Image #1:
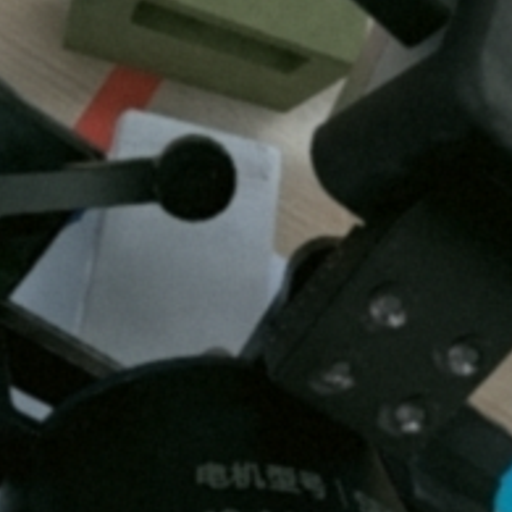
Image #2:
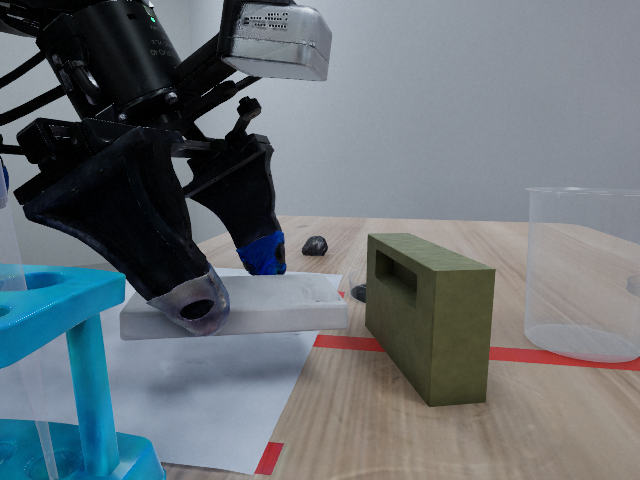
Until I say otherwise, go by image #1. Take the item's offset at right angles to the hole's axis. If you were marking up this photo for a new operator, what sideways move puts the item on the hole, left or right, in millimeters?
Right, 2 mm

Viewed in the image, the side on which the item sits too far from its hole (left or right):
Left

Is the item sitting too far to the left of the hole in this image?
Yes

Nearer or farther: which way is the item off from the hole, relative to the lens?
Farther

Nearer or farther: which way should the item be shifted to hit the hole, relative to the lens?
Nearer
